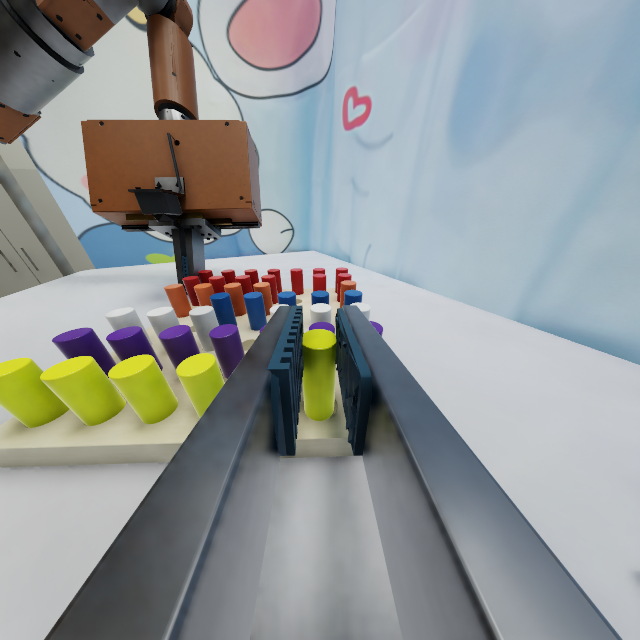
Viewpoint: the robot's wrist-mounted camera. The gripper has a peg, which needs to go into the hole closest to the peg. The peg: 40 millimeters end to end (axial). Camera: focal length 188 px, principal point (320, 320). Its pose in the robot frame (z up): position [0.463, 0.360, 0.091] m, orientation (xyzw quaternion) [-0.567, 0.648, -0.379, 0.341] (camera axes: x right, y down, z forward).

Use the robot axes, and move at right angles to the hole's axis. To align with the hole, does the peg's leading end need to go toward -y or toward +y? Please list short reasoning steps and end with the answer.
Move to the right ≈ 1.9 mm, along [-0.12, -0.99, 0.00]
Move further from the camera ≈ 1.8 mm, along [0.99, -0.12, 0.00]
y: 1.9 × -0.99 + 1.8 × -0.12 = -2.1 mm
Answer: -y
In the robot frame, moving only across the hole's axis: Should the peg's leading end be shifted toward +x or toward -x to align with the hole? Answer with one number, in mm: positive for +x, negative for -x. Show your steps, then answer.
Move to the right ≈ 1.9 mm, along [-0.12, -0.99, 0.00]
Move further from the camera ≈ 1.8 mm, along [0.99, -0.12, 0.00]
x: 1.9 × -0.12 + 1.8 × 0.99 = 1.6 mm
Answer: 1.6
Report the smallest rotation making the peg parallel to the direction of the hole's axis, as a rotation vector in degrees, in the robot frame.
[-1, -1, 0]
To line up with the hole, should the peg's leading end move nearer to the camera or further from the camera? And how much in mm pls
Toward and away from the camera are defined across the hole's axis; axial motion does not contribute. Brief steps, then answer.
Bottom at (319, 407), hole at (323, 405)
Gap along the axis ≈ 0.4 mm
Pushed straight in, it lands at (319, 408)
Its miss has a component of 3.2 px nearer to the camera
Scale that way ≈ 1.81 px/mm
Offset = 3.2 / 1.81 = 1.8 mm
Answer: further, 1.8 mm
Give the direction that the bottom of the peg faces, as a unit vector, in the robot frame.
[-0.02, 0.01, -1.00]
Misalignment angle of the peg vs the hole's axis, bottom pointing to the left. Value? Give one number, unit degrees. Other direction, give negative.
1
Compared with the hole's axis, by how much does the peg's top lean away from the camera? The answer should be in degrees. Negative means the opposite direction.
1
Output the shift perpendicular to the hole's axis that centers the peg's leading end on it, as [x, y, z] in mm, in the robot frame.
[1.5, -2.1, 0.0]
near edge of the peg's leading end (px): (319, 421)
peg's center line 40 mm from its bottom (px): (318, 338)
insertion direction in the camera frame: [0.01, 0.88, 0.48]
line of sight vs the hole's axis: 37°
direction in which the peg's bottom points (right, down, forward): [0.00, 0.89, 0.46]
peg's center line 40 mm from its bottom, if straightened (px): (317, 339)
